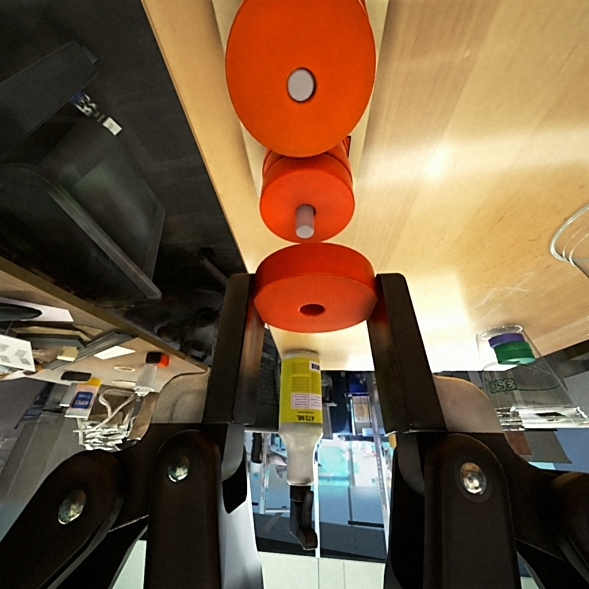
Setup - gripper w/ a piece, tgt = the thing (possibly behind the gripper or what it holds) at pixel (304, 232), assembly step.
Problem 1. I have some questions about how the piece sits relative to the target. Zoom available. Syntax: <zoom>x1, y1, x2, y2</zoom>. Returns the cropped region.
<zoom>240, 180, 430, 370</zoom>
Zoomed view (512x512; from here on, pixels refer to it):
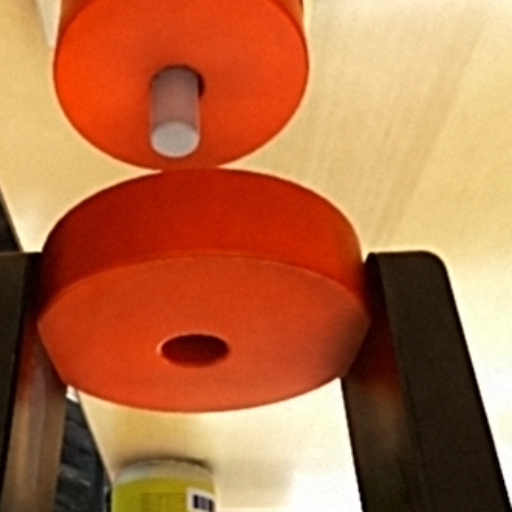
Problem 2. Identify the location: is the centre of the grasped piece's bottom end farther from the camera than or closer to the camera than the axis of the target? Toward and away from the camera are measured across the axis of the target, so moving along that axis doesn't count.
Closer
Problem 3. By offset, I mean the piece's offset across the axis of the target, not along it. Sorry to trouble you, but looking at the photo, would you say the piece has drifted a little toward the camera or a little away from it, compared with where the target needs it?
toward
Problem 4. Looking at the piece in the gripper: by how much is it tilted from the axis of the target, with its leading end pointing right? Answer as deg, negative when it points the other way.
0
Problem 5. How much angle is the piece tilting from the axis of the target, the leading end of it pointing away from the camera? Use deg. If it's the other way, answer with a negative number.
+1
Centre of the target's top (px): (174, 141)
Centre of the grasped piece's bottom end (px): (197, 273)
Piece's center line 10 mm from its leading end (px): (200, 349)
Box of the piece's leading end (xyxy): [40, 164, 360, 346]
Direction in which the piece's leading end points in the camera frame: [0.01, -0.86, 0.51]
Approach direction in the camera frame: [0.02, -0.87, 0.50]
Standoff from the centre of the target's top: 23.3 mm
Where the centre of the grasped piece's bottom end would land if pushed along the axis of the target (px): (194, 128)
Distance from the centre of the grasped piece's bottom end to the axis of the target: 3.6 mm
